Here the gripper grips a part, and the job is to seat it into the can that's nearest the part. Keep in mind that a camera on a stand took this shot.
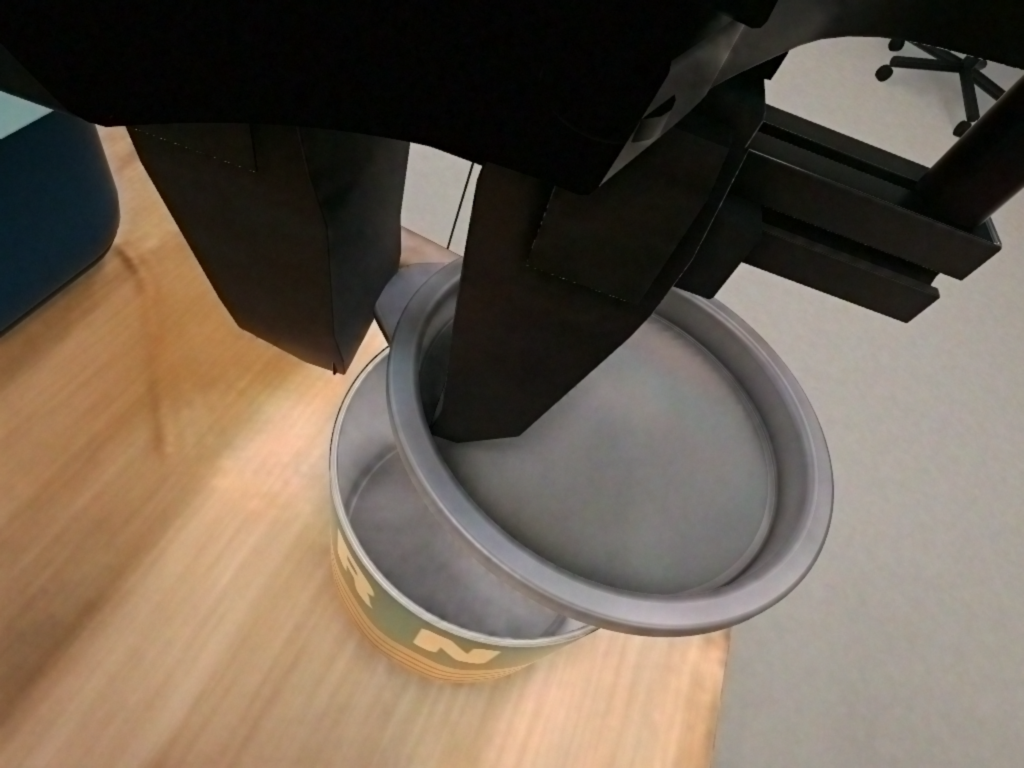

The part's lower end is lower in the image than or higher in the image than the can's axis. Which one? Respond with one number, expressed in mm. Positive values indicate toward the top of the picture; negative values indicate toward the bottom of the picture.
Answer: -3
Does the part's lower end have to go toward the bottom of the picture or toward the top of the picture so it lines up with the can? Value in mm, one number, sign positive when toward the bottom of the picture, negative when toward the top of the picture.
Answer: -3
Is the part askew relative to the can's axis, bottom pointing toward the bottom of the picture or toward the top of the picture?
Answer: Down
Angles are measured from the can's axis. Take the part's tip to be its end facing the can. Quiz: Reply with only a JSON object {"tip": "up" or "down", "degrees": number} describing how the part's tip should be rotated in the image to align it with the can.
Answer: {"tip": "up", "degrees": 6}
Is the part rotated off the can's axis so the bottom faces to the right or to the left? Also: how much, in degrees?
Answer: 1° left
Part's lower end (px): [599, 423]
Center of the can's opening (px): [514, 455]
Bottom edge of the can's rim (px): [514, 639]
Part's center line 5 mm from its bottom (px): [612, 404]
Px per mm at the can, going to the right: 5.4
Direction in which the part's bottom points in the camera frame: [-0.26, 0.61, 0.75]
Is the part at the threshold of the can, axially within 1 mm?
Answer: No
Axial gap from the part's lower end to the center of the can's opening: 19 mm
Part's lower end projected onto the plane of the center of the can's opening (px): [560, 473]
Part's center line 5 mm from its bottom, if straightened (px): [612, 407]
